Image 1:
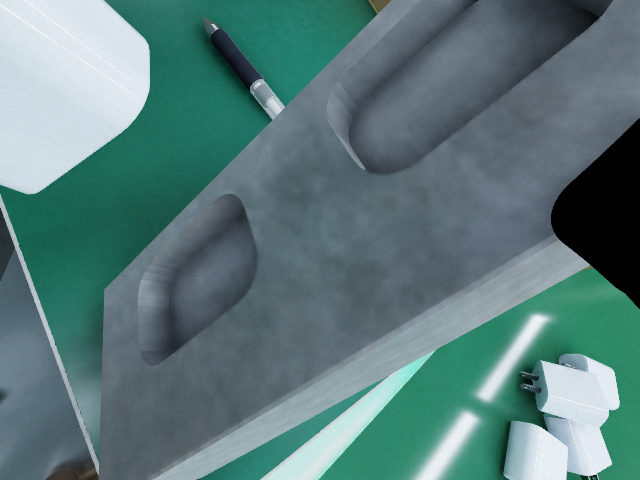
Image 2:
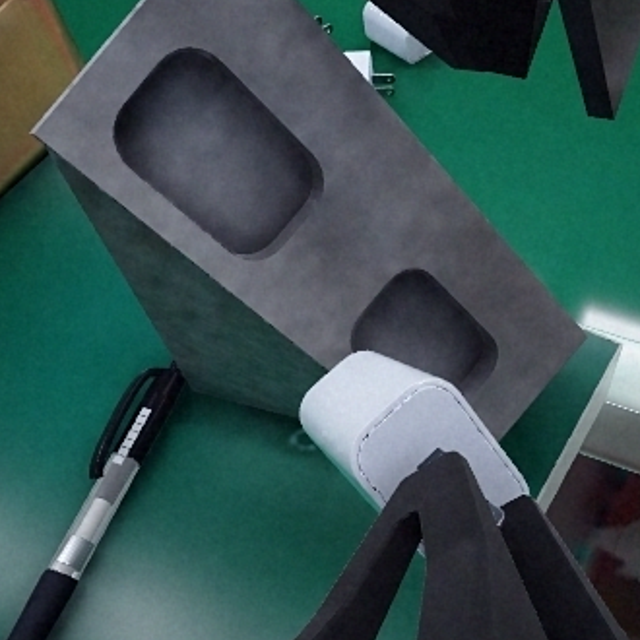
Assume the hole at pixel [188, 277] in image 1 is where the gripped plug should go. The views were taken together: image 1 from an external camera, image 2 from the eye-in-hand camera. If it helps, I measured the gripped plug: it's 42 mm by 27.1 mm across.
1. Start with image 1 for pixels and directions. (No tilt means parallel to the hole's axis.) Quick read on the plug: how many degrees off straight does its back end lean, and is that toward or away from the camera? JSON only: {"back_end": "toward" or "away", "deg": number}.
{"back_end": "toward", "deg": 9}

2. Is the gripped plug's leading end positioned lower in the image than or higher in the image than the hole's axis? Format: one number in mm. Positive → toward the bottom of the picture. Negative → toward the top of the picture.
-26.9

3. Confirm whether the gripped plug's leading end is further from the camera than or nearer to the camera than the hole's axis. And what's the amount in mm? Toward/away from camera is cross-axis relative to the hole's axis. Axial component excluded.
Further, 13.1 mm

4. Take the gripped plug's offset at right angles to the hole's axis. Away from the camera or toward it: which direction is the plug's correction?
Toward the camera.

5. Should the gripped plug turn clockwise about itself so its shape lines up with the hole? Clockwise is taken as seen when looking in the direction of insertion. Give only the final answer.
No

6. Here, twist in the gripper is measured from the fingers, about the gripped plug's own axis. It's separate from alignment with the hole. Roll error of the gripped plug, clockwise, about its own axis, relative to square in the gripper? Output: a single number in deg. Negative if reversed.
10
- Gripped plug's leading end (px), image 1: (86, 118)
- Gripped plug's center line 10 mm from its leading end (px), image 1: (32, 87)
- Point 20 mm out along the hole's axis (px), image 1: (107, 258)
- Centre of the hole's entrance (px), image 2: (428, 348)
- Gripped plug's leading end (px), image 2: (377, 433)
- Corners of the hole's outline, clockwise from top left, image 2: (411, 254), (509, 353), (442, 431), (336, 342)
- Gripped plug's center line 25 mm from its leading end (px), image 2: (414, 458)
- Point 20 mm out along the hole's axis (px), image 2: (457, 368)
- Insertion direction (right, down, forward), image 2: [-0.42, -0.37, 0.83]
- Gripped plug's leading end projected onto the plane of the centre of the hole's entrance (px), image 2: (340, 393)
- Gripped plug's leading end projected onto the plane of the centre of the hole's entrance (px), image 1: (203, 180)
